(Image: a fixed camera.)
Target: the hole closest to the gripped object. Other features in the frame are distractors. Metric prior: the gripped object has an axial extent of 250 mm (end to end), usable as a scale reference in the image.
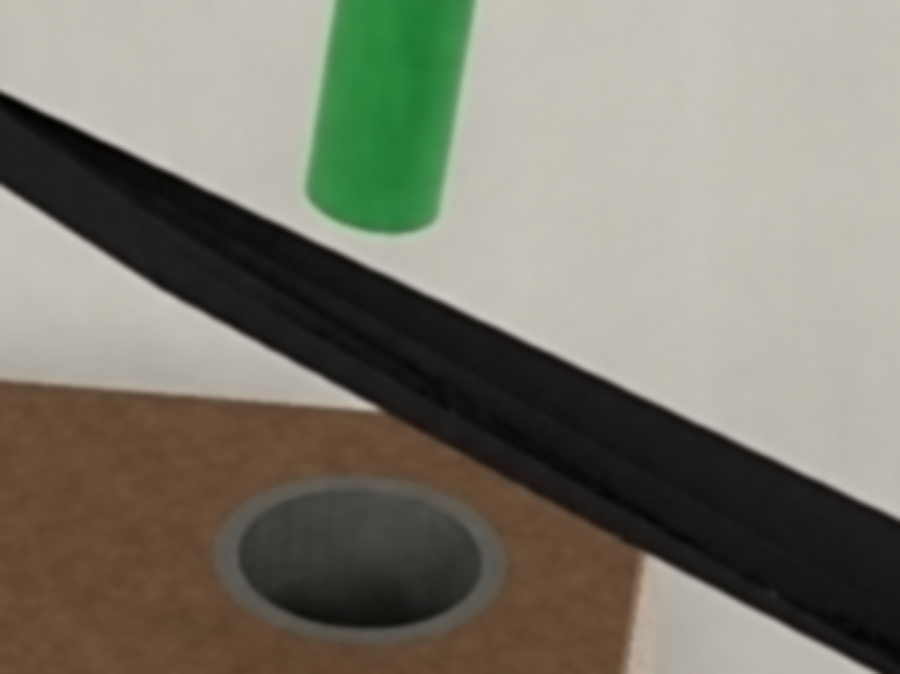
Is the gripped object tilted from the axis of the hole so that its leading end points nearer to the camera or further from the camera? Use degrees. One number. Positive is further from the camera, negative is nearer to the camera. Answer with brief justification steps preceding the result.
If it were straight, the gripped object would be seen about 57° from end-on
It's seen about 58° from end-on
Its tail end leans 58 - 57 = 1° further from the camera, so its leading end points nearer to the camera
Answer: -1
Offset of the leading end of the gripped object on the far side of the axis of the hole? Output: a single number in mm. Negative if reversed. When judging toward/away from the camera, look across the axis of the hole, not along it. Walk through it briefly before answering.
Leading end at (372, 194), hole at (360, 558)
Gap along the axis ≈ 22.4 mm
Pushed straight in, it lands at (362, 535)
Its miss has a component of 23.5 px further from the camera
Scale that way ≈ 10.42 px/mm
Offset = 23.5 / 10.42 = 2.3 mm
Answer: +2.3
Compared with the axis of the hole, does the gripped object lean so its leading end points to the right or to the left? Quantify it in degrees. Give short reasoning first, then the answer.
Leading end at (372, 194)
10 mm back along its center line: (402, 39)
If it were straight, that would be at (377, 39)
The difference has a component of 25.1 px to the right
At about 18.6 px/mm, that's 25.1 / 18.6 = 1.3 mm
Its tail end leans asin(1.3 / 10) = 7° that way, so its leading end points to the left
Answer: 7 deg left
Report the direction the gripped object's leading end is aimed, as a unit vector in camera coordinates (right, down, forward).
[-0.16, 0.86, 0.48]
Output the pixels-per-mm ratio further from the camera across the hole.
10.4
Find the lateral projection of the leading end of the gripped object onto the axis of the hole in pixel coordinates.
(370, 217)
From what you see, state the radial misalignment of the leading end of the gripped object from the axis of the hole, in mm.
2.3
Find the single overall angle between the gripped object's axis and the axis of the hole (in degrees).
8
